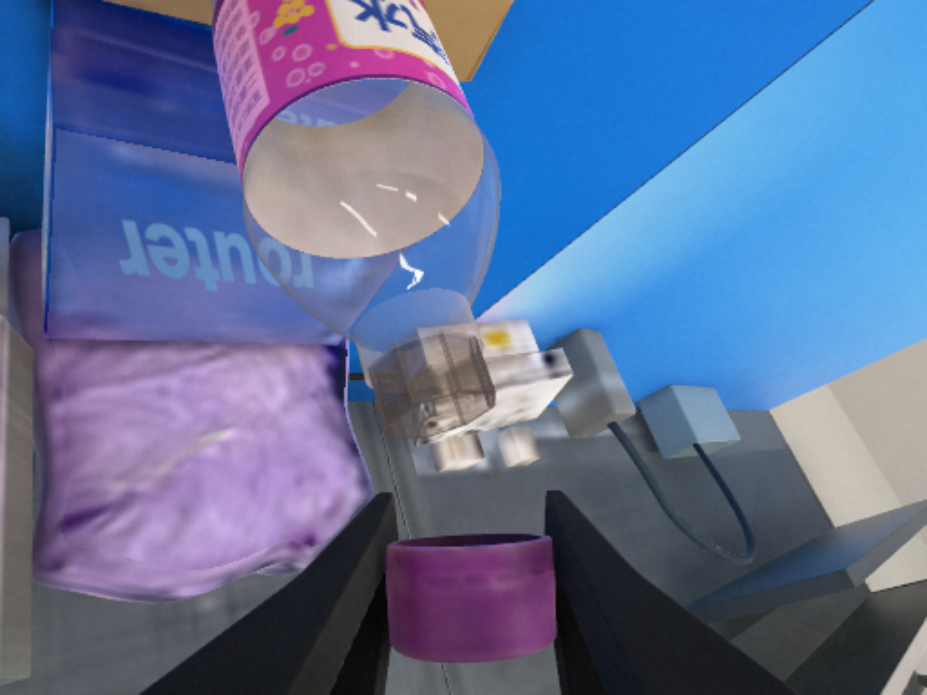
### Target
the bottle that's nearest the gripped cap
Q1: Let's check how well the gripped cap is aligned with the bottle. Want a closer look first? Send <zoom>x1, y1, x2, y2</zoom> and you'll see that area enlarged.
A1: <zoom>230, 245, 680, 695</zoom>
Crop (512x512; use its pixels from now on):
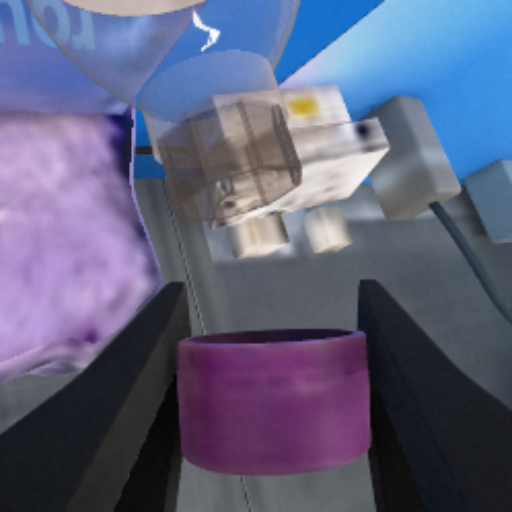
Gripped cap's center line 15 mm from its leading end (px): [275, 437]

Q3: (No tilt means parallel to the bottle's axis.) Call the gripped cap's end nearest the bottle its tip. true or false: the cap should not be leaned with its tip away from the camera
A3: false

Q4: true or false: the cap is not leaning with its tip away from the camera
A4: true
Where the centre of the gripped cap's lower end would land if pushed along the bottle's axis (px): [228, 194]
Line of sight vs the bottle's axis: 71.9°

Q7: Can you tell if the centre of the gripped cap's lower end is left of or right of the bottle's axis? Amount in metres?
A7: Left, 0.0020 m

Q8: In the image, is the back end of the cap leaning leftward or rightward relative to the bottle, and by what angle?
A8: Leftward, 15.2°

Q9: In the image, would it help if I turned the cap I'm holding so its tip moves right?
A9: No

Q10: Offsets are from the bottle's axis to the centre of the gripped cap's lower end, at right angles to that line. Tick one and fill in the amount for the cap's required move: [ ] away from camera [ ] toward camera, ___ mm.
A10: Away from camera, 2.7 mm

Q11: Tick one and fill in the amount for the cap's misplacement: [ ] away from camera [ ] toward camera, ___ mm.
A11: Toward camera, 2.7 mm
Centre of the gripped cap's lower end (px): [271, 335]
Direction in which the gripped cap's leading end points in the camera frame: [-0.04, -0.97, 0.24]

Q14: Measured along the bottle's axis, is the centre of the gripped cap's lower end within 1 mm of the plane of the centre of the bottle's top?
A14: No
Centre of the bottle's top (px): [240, 195]
